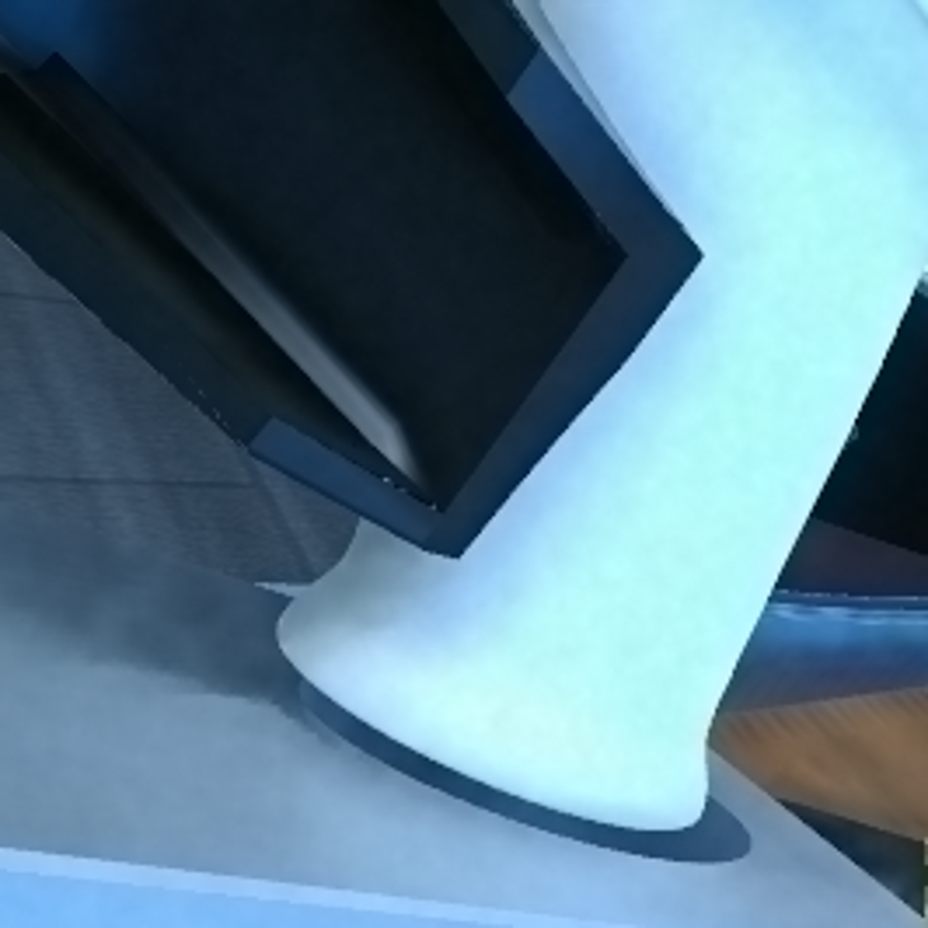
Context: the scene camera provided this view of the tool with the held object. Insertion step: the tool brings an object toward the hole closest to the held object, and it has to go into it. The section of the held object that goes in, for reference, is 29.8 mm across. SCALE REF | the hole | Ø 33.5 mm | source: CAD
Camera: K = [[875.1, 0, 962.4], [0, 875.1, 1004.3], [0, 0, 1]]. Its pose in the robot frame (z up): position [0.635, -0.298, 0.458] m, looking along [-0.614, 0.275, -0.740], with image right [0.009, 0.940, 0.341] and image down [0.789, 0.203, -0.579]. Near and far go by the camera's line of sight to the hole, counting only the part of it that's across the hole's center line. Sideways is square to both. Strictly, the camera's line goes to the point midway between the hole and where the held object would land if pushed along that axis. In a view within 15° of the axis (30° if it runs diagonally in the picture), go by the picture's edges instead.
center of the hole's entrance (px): (553, 765)
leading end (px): (515, 725)
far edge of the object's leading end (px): (533, 681)
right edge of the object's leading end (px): (700, 808)
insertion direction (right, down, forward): [-0.44, 0.84, 0.31]
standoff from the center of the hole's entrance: 2.4 mm
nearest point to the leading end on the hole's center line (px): (562, 737)
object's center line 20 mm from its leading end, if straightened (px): (594, 456)
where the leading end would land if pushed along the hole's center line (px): (507, 754)
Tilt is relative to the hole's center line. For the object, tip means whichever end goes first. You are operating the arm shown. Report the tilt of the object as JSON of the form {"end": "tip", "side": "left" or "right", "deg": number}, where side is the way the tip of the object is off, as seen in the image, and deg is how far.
{"end": "tip", "side": "left", "deg": 4}
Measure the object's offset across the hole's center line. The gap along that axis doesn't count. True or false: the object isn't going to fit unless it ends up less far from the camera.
False
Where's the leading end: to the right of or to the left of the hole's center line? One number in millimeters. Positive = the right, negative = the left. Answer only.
-3.3
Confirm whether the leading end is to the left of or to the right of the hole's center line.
left
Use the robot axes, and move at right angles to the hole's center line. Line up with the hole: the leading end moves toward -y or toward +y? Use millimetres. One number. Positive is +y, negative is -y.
2.9
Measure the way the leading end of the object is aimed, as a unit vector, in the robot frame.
[0.42, -0.24, -0.87]
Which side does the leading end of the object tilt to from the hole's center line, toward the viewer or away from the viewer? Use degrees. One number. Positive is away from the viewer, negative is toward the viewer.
3
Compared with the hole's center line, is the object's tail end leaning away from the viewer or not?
no
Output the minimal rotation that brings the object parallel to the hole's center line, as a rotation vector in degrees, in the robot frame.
[4, -2, 3]
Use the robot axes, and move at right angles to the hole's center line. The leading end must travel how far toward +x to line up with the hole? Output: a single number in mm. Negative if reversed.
-1.8
